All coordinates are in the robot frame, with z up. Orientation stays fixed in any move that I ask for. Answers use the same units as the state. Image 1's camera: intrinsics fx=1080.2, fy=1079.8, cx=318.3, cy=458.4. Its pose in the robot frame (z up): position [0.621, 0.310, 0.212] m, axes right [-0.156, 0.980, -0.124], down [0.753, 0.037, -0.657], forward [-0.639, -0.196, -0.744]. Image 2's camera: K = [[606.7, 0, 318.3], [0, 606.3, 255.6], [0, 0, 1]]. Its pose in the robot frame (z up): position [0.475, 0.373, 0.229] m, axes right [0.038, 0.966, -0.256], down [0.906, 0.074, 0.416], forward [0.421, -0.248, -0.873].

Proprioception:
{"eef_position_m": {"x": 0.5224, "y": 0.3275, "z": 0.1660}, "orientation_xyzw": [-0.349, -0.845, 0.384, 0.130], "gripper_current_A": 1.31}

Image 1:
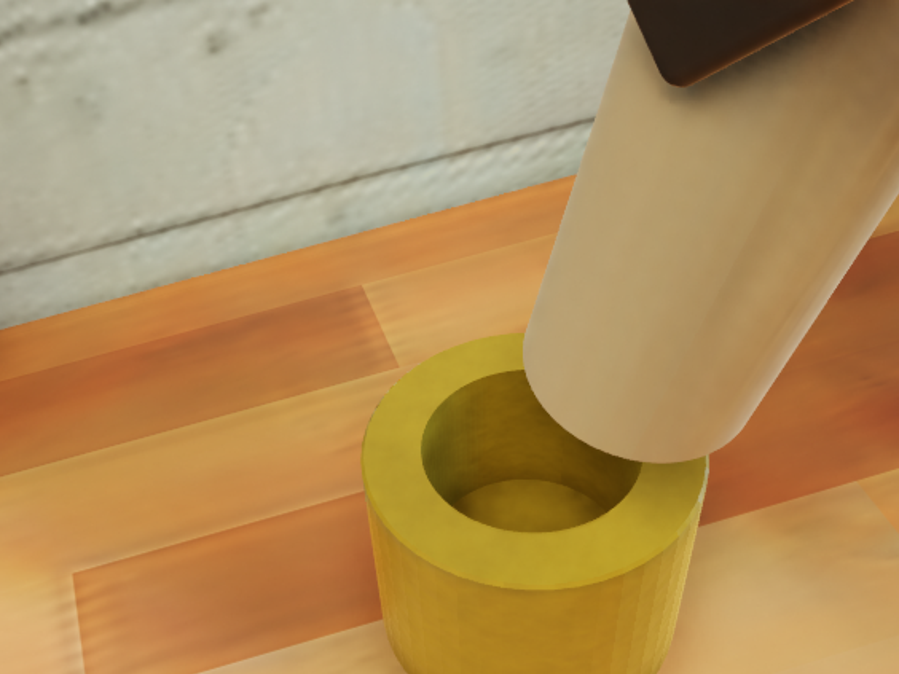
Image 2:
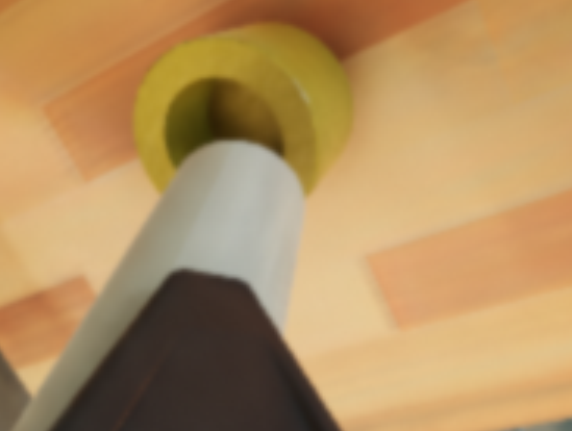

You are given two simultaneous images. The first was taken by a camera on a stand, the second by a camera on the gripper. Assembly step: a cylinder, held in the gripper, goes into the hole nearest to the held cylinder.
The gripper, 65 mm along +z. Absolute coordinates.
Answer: {"x": 0.5224, "y": 0.3275, "z": 0.2310}
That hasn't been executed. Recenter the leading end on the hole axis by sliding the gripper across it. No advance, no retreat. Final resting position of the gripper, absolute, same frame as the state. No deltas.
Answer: {"x": 0.5154, "y": 0.3146, "z": 0.1660}
